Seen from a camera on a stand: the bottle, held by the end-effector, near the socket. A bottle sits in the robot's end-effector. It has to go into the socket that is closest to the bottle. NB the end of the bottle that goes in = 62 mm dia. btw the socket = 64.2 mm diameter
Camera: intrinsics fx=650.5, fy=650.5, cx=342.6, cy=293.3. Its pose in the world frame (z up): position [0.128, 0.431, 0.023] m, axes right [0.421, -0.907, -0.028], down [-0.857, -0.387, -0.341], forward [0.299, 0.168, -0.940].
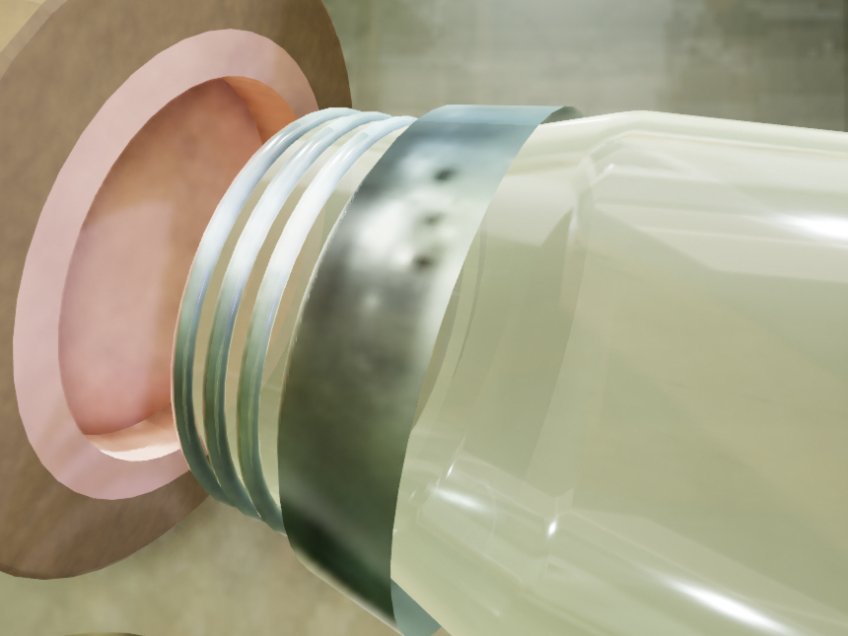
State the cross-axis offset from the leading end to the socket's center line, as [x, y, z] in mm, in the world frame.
[-0.2, 0.0, 0.1]
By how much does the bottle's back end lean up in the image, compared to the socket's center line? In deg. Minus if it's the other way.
2.3
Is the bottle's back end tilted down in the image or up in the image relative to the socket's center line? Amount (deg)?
up, 2.3°
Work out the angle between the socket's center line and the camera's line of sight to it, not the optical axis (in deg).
58.5°
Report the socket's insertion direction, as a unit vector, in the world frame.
[0.00, 0.98, -0.20]
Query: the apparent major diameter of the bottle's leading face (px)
413 px
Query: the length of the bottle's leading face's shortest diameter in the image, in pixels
214 px
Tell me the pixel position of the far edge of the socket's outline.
(290, 304)
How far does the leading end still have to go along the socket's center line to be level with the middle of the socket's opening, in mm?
19 mm
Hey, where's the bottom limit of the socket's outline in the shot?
(145, 460)
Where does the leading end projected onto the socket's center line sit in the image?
(313, 313)
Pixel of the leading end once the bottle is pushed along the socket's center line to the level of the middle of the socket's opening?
(216, 275)
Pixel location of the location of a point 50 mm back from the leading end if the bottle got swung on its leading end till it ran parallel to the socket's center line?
(650, 436)
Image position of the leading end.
(314, 311)
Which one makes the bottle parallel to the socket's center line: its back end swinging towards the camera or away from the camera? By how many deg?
away, 7.6°
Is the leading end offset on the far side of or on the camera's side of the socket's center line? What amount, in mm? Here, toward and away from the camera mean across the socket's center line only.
0 mm
